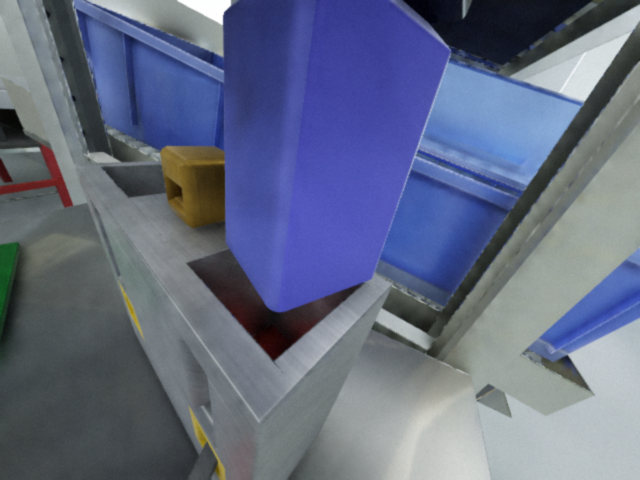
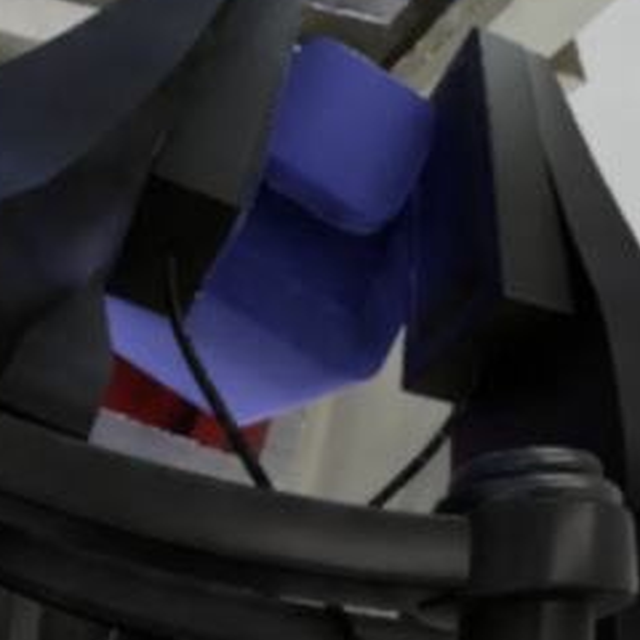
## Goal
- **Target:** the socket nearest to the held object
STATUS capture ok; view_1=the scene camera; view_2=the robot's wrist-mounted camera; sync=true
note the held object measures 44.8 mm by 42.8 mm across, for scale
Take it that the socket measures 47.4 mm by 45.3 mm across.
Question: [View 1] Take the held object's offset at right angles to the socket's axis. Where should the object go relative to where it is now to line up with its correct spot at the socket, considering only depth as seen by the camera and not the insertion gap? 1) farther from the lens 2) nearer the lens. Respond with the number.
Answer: 2
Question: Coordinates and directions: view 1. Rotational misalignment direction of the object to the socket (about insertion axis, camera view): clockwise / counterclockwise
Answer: clockwise
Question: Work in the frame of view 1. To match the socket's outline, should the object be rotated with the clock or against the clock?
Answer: against
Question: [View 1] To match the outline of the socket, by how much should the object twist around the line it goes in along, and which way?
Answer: Anticlockwise, 14°.
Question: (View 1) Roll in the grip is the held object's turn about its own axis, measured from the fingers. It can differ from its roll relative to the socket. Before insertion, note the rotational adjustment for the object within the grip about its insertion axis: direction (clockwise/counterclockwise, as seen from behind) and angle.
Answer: Counterclockwise, 14°
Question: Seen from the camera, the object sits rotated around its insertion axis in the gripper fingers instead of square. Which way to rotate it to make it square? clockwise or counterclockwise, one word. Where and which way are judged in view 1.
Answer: counterclockwise
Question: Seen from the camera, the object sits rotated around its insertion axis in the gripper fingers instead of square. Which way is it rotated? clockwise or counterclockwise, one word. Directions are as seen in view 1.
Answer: clockwise
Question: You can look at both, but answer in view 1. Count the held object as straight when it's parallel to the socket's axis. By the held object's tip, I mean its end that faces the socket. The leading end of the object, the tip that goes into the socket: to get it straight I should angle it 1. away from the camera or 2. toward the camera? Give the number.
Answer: 1
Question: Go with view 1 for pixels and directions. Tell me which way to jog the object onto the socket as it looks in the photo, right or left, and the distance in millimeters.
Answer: Left, 5.6 millimeters
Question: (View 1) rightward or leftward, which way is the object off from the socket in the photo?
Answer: rightward
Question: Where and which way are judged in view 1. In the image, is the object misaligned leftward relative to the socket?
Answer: No
